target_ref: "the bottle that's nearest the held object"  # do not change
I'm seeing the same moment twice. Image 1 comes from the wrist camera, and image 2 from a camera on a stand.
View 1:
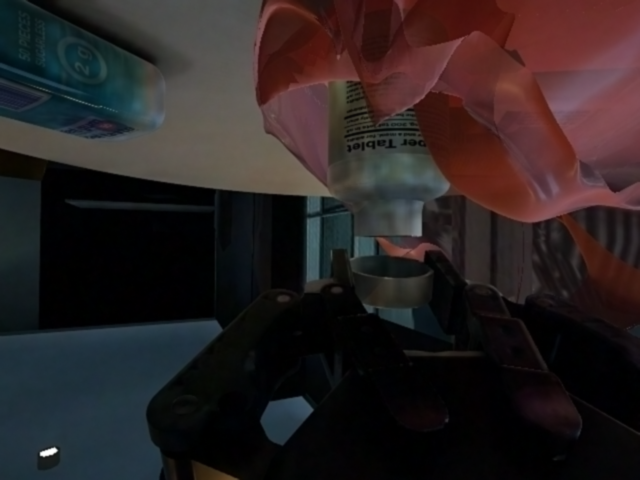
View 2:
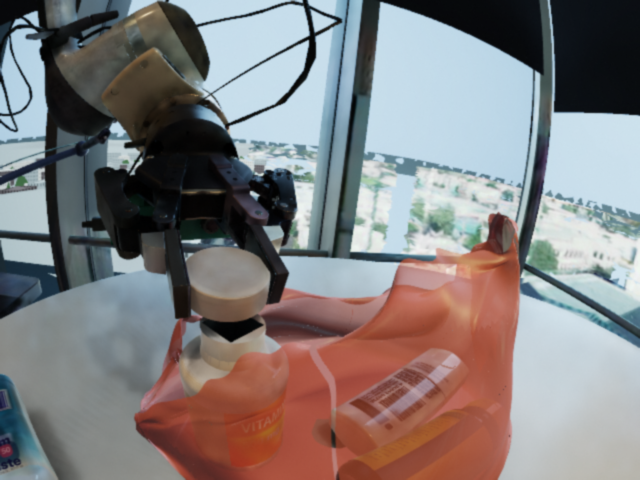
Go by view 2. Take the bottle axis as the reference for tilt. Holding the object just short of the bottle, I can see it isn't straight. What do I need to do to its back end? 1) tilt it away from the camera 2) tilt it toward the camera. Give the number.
1
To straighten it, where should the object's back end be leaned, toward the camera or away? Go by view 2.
It should be leaned away from the camera.
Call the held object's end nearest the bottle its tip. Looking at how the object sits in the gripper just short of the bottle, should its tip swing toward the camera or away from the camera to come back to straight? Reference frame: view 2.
Its tip should swing 12° toward the camera.
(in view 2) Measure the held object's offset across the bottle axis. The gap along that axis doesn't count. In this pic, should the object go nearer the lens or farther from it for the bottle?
Nearer
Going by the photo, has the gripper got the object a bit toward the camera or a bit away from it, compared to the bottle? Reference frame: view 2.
A bit away from the camera, 6.3 mm.
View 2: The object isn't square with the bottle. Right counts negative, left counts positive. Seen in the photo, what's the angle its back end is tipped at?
-3°
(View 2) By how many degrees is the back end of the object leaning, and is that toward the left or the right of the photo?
3°, toward the right.
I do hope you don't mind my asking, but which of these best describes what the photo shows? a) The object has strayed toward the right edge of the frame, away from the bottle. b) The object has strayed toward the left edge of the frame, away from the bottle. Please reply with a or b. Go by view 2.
b
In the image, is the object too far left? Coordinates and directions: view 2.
Yes
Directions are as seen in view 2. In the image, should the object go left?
No
